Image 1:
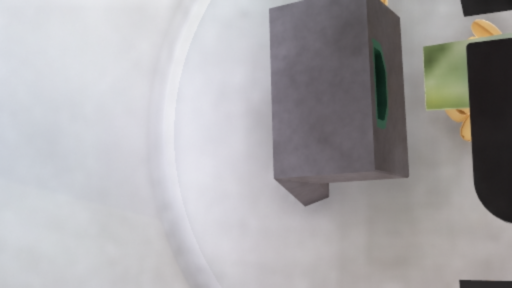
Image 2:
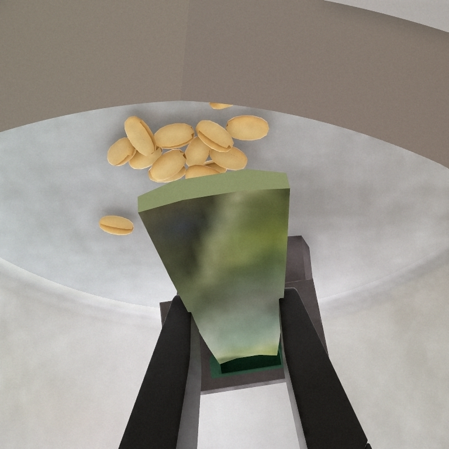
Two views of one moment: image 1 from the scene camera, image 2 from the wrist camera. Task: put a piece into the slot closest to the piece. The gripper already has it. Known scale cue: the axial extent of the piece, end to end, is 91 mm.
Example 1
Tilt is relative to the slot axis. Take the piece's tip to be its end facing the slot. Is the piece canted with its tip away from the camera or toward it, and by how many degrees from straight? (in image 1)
Tip toward the camera, 10°

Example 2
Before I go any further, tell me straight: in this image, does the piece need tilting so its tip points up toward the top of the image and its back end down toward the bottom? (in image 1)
No
